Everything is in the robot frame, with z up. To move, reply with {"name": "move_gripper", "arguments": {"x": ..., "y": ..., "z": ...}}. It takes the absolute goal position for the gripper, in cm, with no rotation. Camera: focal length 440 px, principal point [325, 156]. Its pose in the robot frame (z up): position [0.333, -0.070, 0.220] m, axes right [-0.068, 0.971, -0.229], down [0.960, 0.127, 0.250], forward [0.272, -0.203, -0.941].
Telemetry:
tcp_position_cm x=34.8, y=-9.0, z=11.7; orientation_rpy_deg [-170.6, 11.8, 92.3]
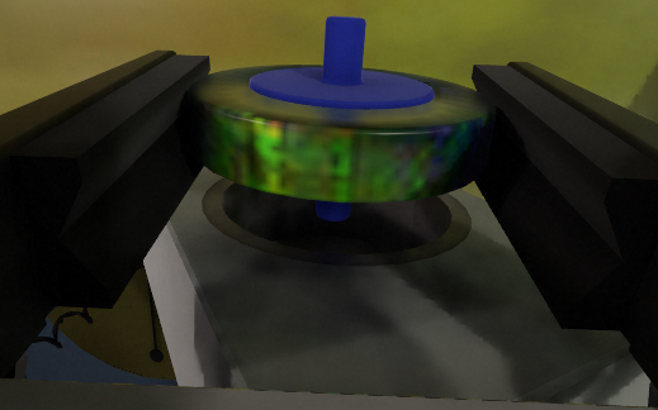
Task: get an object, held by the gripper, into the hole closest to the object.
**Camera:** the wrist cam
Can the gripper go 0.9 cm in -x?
{"name": "move_gripper", "arguments": {"x": 33.9, "y": -9.0, "z": 11.7}}
